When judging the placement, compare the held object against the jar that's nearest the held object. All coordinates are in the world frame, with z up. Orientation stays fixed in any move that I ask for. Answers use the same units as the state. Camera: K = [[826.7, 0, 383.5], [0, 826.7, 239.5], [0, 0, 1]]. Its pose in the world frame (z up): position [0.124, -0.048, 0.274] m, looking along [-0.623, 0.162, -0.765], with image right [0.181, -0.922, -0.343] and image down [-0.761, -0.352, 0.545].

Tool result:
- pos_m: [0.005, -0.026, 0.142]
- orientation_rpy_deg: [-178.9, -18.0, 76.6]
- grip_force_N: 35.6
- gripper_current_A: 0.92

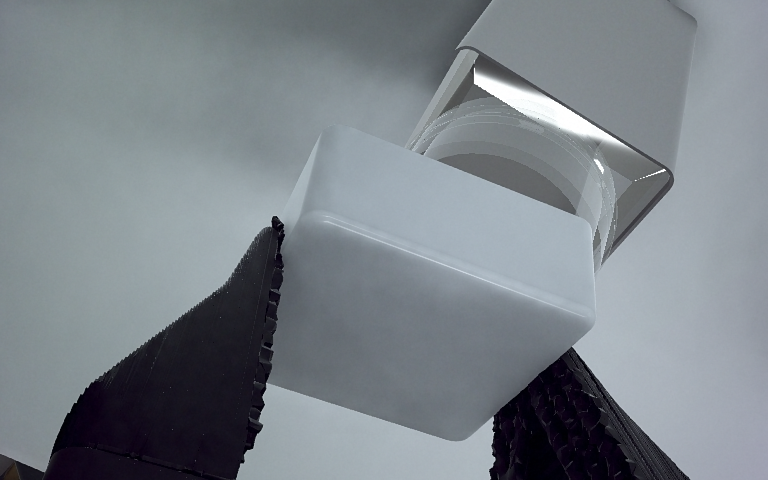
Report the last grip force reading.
35.6 N
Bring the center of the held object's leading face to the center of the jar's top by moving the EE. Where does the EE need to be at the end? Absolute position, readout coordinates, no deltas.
[0.007, -0.040, 0.130]
